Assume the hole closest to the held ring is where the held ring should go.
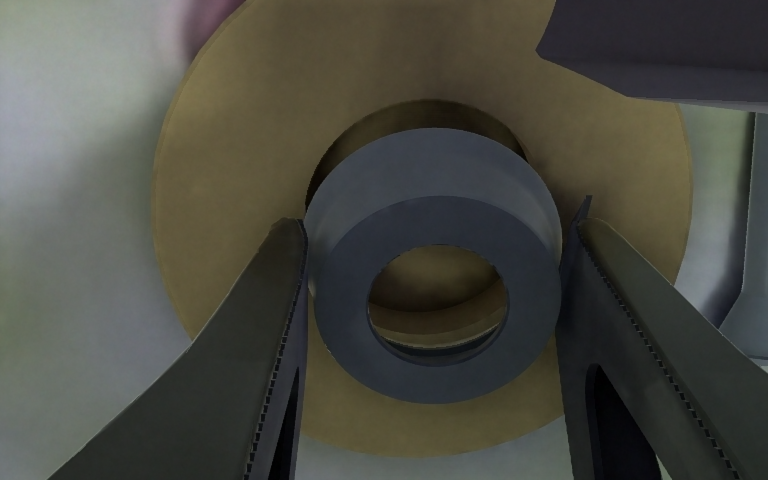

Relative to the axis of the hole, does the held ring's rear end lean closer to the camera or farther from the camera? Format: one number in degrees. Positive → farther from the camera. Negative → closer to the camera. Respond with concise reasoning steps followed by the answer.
Leading end at (430, 249)
10 mm back along its center line: (435, 286)
If it were straight, that would be at (439, 274)
The difference has a component of 10.2 px farther from the camera
At about 7.25 px/mm, that's 10.2 / 7.25 = 1.4 mm
Its rear end leans asin(1.4 / 10) = 8° that way, so its leading end points closer to the camera
Answer: 8

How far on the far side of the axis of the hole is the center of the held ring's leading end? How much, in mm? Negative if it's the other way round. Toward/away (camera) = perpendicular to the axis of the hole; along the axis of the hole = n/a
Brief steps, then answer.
Leading end at (430, 249), hole at (426, 222)
Gap along the axis ≈ 11.7 mm
Pushed straight in, it lands at (422, 225)
Its miss has a component of 1.9 px farther from the camera
Scale that way ≈ 6.25 px/mm
Offset = 1.9 / 6.25 = 0.3 mm
Answer: 0.3

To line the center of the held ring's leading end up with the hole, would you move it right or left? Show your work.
Leading end at (430, 249), hole at (426, 222)
Gap along the axis ≈ 11.7 mm
Pushed straight in, it lands at (422, 225)
Its miss has a component of 4.9 px left
Scale that way ≈ 6.57 px/mm
Offset = 4.9 / 6.57 = 0.7 mm
Answer: right
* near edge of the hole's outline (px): (386, 106)
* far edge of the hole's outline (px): (463, 327)
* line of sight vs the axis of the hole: 18°
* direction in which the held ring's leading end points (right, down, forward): [-0.01, -0.46, 0.89]
